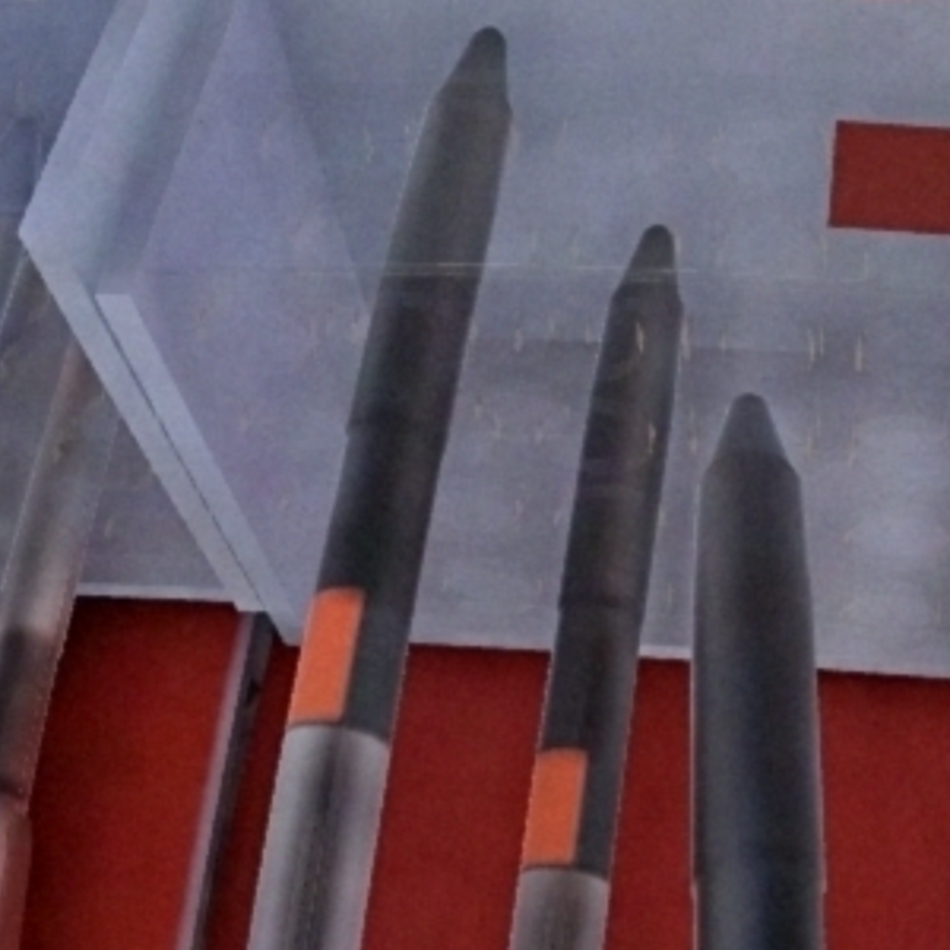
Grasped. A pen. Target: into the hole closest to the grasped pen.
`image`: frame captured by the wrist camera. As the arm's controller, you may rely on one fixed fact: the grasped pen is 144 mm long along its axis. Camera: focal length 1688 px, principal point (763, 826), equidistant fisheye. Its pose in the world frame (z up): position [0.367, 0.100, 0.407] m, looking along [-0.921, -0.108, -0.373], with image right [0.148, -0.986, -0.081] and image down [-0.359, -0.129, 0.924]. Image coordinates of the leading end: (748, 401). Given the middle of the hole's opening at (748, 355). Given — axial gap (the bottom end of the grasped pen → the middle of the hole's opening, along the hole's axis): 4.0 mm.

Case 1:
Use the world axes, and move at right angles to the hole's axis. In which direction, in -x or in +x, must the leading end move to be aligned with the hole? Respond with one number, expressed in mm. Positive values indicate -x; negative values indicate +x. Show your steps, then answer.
Move right ≈ -0.5 mm, along [0.08, -1.00, 0.00]
Move away from the camera ≈ -2.4 mm, along [-1.00, -0.08, 0.00]
x: -0.5 × 0.08 + -2.4 × -1.0 = 2.4 mm
So: -2.4
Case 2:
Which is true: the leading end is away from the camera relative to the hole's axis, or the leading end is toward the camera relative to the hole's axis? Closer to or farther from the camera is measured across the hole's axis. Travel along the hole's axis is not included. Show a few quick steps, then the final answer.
Leading end at (748, 401), hole at (748, 355)
Gap along the axis ≈ 4.0 mm
Pushed straight in, it lands at (751, 369)
Its miss has a component of 14.4 px away from the camera
Scale that way ≈ 5.99 px/mm
Offset = 14.4 / 5.99 = 2.4 mm
So: away
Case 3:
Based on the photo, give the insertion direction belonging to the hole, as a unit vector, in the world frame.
[0.00, 0.00, -1.00]
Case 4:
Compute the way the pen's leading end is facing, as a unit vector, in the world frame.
[-0.25, 0.06, -0.97]
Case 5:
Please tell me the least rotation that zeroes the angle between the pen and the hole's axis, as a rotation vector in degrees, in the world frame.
[-4, -14, 0]
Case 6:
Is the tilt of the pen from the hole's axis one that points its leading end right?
no
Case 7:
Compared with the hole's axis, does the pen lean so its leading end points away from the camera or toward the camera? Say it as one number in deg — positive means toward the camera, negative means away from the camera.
-14
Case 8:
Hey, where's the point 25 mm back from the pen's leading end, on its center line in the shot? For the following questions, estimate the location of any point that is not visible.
(751, 580)
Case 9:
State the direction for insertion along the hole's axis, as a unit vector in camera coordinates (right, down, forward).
[0.08, -0.92, 0.37]
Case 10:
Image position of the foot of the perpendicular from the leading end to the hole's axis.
(744, 386)
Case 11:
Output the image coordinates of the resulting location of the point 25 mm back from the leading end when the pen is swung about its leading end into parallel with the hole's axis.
(725, 617)
